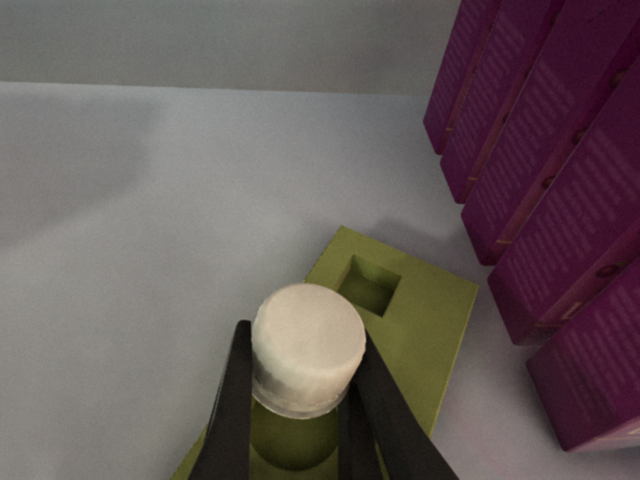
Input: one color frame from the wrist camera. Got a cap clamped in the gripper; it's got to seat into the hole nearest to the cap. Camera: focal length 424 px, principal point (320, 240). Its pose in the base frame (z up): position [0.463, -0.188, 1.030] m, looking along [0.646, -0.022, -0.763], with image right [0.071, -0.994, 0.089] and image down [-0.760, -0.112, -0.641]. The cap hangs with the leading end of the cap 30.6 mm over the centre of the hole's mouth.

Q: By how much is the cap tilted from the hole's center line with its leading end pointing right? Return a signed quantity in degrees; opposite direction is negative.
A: -10
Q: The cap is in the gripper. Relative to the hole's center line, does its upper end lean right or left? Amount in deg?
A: 10° right
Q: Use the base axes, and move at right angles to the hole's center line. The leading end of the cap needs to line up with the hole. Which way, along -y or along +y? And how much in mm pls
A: 1.7 mm -y
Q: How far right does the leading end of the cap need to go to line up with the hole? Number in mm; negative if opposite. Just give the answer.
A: 1.8
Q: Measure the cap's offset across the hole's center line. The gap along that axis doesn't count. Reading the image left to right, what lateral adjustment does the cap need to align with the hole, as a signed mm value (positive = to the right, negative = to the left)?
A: +1.8 mm
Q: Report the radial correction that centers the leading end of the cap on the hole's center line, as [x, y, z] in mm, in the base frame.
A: [-4.6, -1.7, 0.0]
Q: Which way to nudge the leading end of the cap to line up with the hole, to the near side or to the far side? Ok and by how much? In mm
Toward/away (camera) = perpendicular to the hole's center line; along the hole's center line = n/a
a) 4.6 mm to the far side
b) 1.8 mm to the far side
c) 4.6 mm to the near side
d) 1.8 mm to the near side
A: c
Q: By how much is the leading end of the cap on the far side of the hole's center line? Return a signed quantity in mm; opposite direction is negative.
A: 4.6
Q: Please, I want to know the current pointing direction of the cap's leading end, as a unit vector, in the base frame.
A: [-0.15, 0.18, -0.97]
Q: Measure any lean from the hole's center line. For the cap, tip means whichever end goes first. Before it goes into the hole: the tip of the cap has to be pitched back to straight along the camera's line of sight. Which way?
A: Away from the lens
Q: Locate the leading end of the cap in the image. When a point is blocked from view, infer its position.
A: (296, 364)
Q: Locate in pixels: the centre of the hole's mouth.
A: (295, 415)
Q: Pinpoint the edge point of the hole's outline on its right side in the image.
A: (344, 421)
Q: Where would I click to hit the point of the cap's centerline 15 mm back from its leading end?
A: (309, 335)
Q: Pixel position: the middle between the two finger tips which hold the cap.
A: (297, 331)
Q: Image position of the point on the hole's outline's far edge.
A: (301, 368)
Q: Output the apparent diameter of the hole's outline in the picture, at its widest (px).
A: 103
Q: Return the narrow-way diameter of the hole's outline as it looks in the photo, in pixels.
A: 99
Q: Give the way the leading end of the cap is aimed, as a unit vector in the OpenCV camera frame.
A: [-0.28, 0.72, 0.64]
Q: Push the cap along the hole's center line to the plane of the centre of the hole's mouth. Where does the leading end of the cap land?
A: (292, 401)
